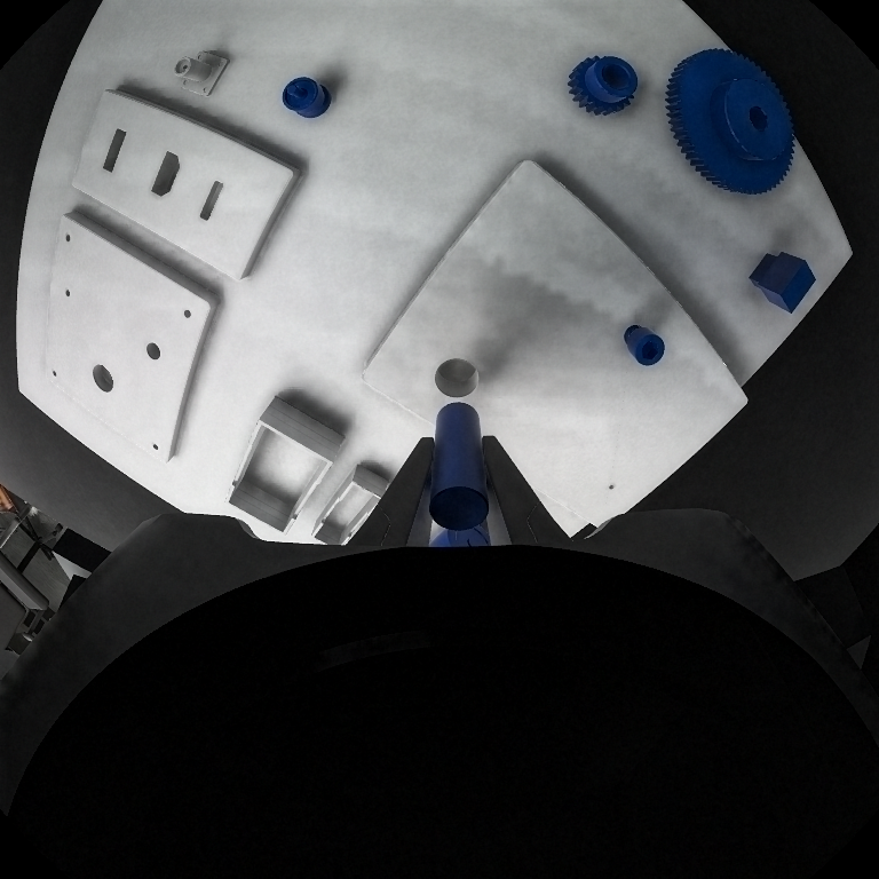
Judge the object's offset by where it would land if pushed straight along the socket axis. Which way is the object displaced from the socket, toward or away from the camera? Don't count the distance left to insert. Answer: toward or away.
away
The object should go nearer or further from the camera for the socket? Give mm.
Nearer, 9.8 mm.
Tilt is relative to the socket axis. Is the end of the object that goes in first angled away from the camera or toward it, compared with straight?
away
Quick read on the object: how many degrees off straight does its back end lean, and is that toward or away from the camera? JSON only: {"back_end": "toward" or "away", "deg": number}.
{"back_end": "toward", "deg": 3}
